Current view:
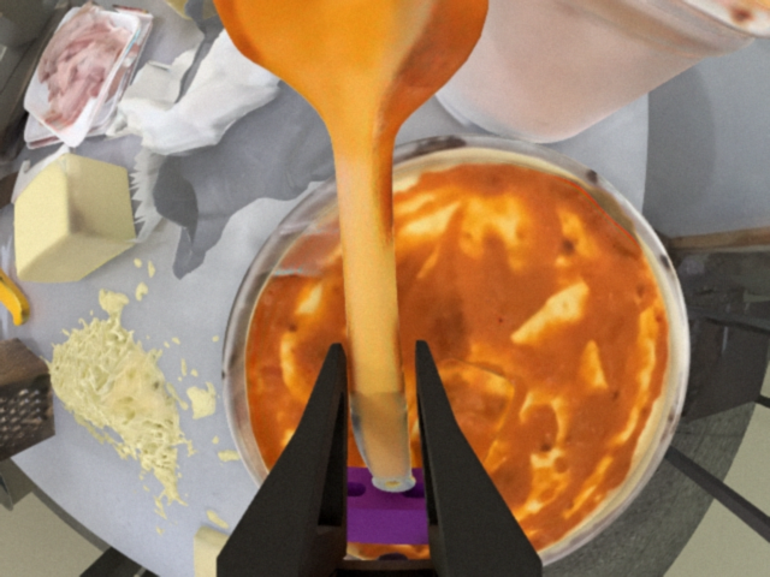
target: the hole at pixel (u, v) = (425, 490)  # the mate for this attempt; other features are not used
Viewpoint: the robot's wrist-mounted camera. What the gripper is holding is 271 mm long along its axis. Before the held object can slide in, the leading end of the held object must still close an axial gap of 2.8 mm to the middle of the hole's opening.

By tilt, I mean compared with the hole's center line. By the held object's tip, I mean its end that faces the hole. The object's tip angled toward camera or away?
away

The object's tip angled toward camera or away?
away

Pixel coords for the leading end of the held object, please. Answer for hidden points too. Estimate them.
(395, 489)

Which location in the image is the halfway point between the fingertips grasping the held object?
(379, 349)

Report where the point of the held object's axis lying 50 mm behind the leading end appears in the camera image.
(387, 442)

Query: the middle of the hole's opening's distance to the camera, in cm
19.8 cm

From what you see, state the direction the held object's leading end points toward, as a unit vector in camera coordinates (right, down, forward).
[0.09, 0.84, 0.54]

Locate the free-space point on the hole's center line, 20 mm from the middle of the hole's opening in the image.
(425, 469)

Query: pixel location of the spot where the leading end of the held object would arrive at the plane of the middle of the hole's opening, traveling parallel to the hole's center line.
(395, 492)
